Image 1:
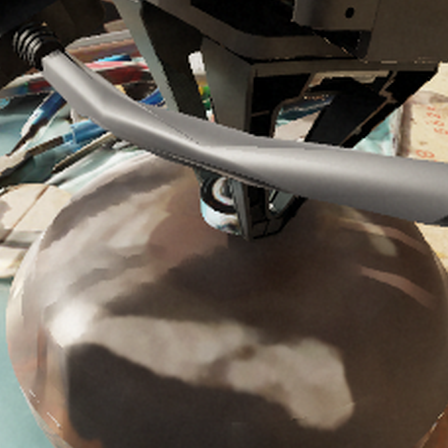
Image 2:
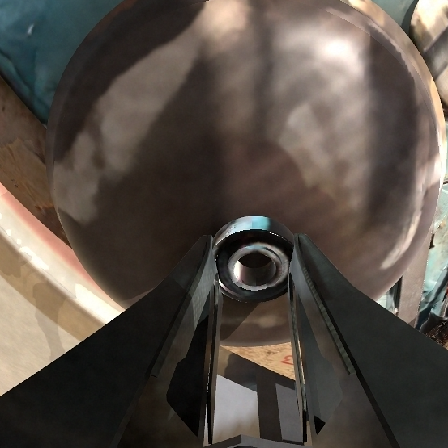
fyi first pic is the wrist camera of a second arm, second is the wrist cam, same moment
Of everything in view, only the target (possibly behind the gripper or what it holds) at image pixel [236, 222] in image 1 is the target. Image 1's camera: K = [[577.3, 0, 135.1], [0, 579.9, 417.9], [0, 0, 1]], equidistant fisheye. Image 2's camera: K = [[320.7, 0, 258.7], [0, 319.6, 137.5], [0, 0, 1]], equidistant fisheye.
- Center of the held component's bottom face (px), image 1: (240, 208)
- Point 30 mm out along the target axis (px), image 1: (237, 153)
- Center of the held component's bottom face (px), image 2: (254, 253)
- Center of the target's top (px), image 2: (255, 239)
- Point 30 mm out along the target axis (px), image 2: (260, 303)
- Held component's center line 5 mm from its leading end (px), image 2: (254, 262)
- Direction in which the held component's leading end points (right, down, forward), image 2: [-0.03, -0.23, 0.97]
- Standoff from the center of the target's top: 6.4 mm
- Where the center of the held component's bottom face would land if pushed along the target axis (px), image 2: (253, 241)
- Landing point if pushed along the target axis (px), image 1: (240, 221)
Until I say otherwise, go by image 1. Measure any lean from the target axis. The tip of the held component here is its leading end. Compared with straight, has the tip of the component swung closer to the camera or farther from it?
farther
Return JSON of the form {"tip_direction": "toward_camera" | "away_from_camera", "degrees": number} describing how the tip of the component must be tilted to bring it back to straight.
{"tip_direction": "toward_camera", "degrees": 3}
